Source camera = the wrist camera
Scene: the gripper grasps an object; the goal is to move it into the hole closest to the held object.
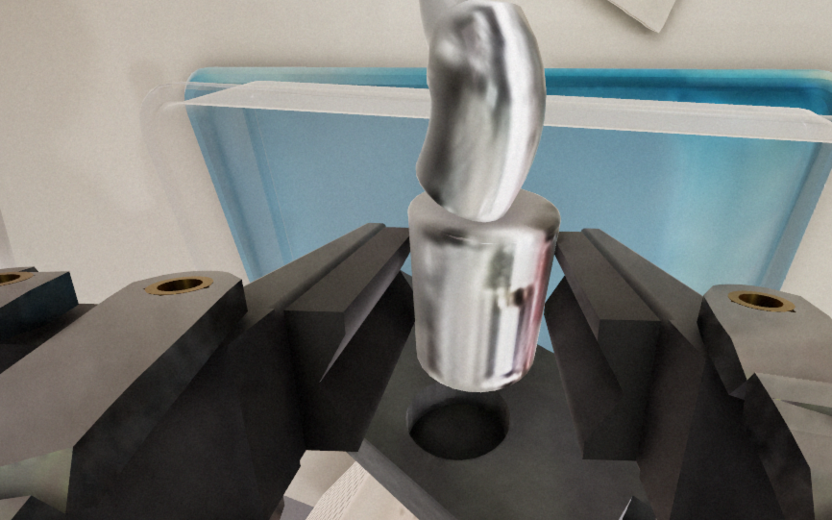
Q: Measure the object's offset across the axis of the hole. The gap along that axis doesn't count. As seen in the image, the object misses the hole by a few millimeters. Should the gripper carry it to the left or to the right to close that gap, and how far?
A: To the left, 4 mm

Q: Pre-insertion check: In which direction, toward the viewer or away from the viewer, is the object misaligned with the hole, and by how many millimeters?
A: Toward the viewer, 5 mm

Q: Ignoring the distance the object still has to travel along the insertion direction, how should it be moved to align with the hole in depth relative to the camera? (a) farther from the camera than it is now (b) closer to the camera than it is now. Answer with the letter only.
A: a
